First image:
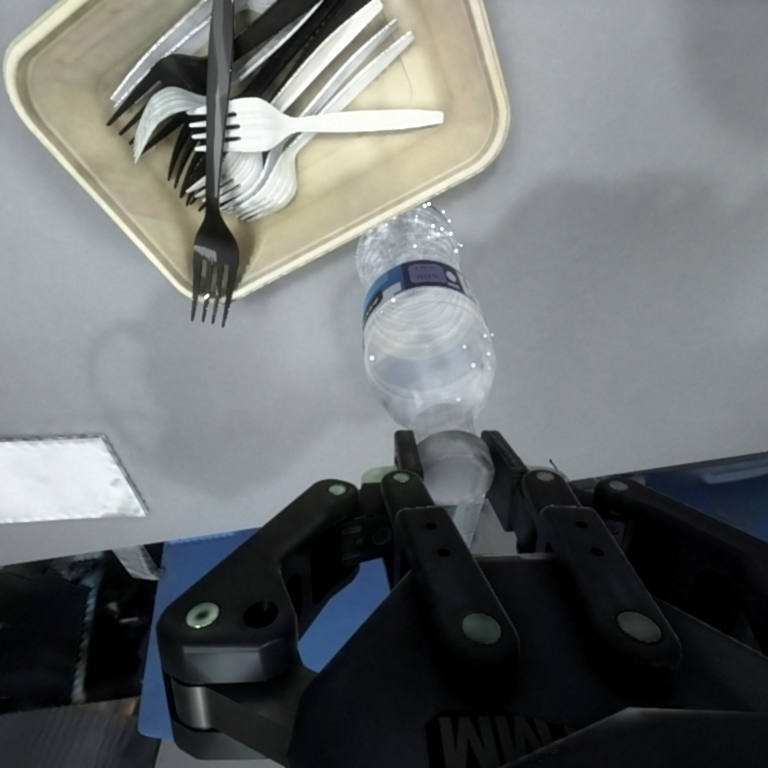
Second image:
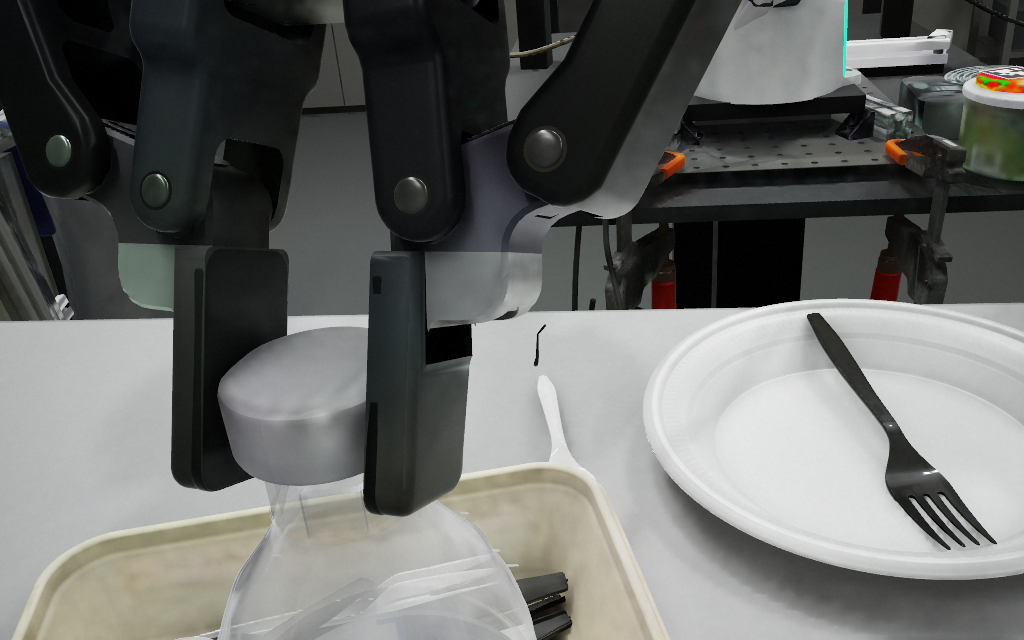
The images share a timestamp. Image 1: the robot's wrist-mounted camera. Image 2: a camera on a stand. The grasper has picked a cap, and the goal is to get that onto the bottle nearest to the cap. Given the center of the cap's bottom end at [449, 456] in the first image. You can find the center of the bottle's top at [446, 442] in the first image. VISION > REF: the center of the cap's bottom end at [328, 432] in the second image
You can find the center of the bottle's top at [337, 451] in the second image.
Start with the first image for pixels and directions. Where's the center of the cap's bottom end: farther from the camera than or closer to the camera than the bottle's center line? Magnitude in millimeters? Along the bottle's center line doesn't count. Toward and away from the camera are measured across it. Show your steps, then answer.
The first image: leading end at [449, 456], bottle at [446, 442]
The second image: leading end at [328, 432], bottle at [337, 451]
Let g be the gap along the axis, d the offset away from the first image's camera, and s the offset to the right in the first image
s ≈ -0.1 mm
In the first image it looks 5.2 mm out along the axis: 0.75 g + 0.66 d = 5.2
In the second image it looks 3.3 mm out along the axis: 0.83 g - 0.52 d - 0.19 s = 3.3
Solving: g = 5.2 mm, d = 2.0 mm
Answer: 2.0 mm farther
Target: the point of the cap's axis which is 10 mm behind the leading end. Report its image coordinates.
[453, 477]
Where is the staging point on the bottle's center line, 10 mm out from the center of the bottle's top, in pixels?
[450, 463]
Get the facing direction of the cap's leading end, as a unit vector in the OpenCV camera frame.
[-0.03, -0.64, 0.77]
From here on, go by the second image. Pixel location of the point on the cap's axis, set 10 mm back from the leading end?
[316, 378]
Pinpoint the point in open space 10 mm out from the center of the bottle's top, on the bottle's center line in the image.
[326, 399]
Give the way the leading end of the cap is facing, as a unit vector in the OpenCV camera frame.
[0.09, 0.89, 0.44]
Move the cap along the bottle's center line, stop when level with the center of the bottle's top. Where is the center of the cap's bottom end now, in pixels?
[333, 458]
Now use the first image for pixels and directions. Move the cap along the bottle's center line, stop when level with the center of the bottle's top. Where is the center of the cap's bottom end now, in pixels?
[446, 446]
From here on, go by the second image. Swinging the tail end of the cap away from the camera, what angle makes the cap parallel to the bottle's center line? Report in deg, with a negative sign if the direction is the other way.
-1
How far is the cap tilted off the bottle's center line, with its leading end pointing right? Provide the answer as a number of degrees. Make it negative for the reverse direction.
0
